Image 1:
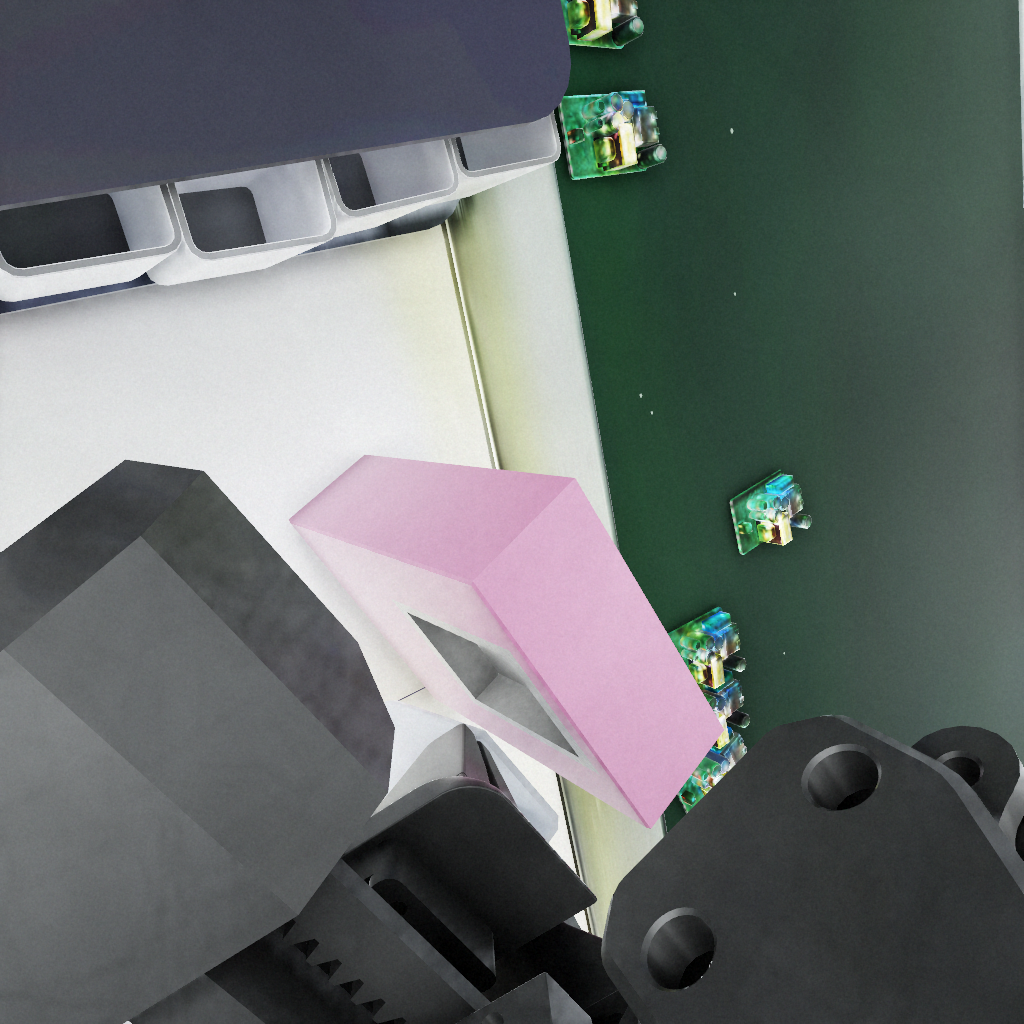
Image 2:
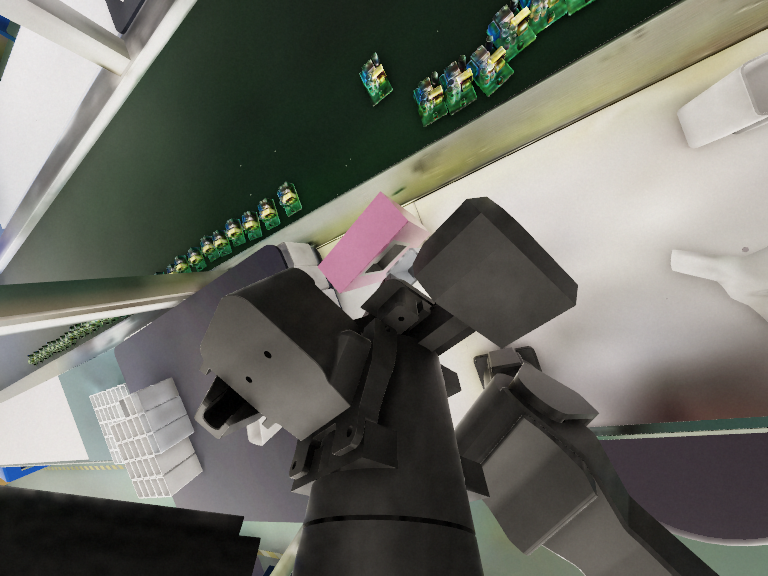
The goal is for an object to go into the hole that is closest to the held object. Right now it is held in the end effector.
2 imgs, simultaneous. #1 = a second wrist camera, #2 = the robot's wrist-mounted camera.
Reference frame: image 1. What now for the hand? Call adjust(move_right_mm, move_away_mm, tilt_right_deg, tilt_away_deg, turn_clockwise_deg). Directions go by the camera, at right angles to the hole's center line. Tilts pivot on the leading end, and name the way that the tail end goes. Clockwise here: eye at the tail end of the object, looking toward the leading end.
adjust(-9.6, -10.4, -3, 4, 7)
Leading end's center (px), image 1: (472, 753)
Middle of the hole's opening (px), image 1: (488, 680)
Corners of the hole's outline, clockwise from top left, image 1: (406, 612), (505, 656), (579, 757), (475, 699)
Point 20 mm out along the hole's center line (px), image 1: (435, 738)
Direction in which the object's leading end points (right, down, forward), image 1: [0.61, -0.65, 0.45]
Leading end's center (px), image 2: (408, 259)
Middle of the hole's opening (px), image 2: (387, 258)
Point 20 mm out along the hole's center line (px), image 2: (400, 273)
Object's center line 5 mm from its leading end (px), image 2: (411, 263)
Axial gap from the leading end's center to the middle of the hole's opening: 14.8 mm
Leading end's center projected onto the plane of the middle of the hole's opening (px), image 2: (397, 248)
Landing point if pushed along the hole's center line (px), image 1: (509, 712)
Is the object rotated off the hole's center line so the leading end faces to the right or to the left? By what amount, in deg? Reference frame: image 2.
Right, 1.5°
